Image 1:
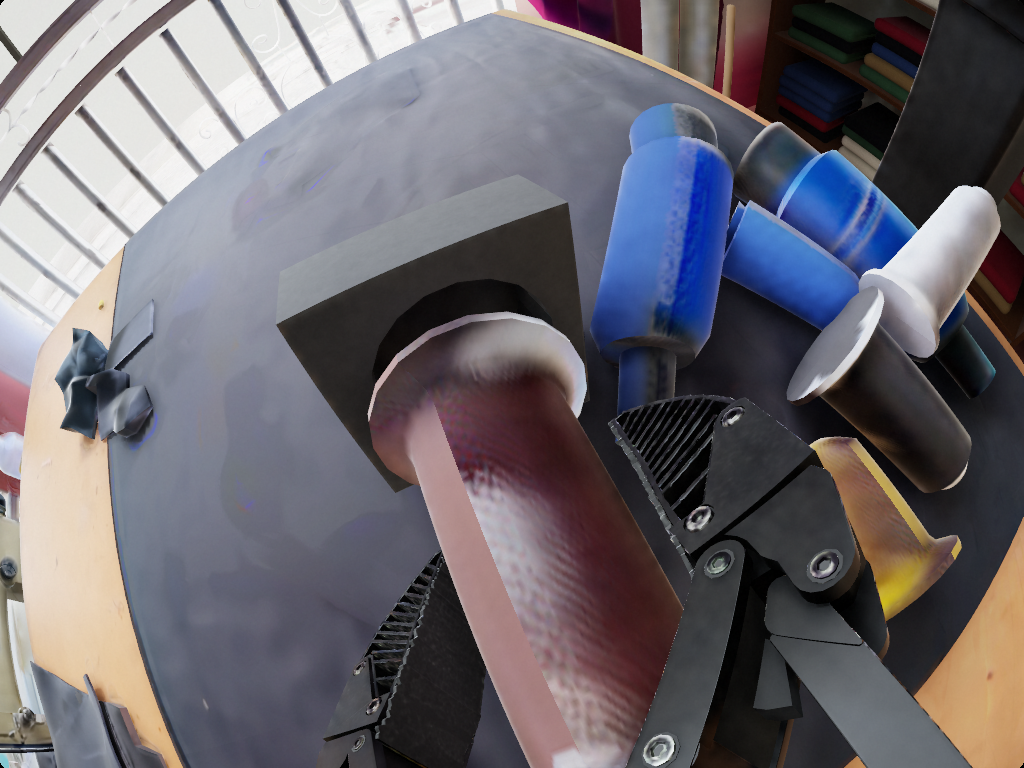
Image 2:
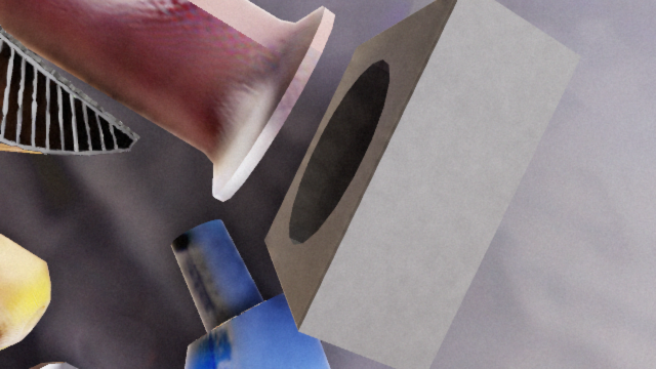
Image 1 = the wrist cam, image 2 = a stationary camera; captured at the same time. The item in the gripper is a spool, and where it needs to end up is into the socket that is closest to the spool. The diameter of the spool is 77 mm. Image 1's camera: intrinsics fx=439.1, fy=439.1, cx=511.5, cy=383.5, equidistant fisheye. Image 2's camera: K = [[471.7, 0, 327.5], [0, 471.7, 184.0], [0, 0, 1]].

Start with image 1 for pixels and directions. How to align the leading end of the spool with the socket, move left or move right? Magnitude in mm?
3.9 mm right
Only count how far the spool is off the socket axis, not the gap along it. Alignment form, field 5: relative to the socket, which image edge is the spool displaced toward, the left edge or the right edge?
Left edge
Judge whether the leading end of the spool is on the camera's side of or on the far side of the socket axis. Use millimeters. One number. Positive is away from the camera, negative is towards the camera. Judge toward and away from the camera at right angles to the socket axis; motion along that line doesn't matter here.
-5.6
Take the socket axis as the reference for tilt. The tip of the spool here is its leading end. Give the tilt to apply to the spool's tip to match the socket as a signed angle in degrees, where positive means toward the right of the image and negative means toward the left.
-4°
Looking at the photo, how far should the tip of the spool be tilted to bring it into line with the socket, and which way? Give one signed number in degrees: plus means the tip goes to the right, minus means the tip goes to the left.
-4°
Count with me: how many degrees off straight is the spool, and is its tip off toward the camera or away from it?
3 degrees, away from the camera.
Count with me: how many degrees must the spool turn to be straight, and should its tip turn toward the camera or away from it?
3 degrees, toward the camera.
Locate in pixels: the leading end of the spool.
(480, 410)
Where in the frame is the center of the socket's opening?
(468, 367)
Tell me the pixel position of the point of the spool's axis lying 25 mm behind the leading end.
(503, 463)
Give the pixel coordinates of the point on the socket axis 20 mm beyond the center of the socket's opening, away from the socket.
(486, 399)
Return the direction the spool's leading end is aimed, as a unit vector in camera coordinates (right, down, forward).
[-0.33, -0.61, 0.72]
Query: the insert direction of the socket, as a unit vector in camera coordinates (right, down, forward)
[-0.40, -0.61, 0.68]
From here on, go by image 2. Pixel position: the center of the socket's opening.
(334, 151)
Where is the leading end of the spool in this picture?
(275, 107)
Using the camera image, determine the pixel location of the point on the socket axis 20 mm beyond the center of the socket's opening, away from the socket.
(288, 128)
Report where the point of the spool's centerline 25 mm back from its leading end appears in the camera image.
(213, 70)
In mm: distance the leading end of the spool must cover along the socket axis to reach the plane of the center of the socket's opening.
28.4 mm
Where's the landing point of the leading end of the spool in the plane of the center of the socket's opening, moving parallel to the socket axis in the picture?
(342, 141)
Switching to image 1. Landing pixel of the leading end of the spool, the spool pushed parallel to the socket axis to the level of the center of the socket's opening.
(454, 363)
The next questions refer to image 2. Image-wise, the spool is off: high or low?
High
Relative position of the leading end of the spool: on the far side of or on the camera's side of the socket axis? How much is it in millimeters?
4.8 mm to the camera's side
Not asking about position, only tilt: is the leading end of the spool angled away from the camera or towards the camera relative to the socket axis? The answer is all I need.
Away
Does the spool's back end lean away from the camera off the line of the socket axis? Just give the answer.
No
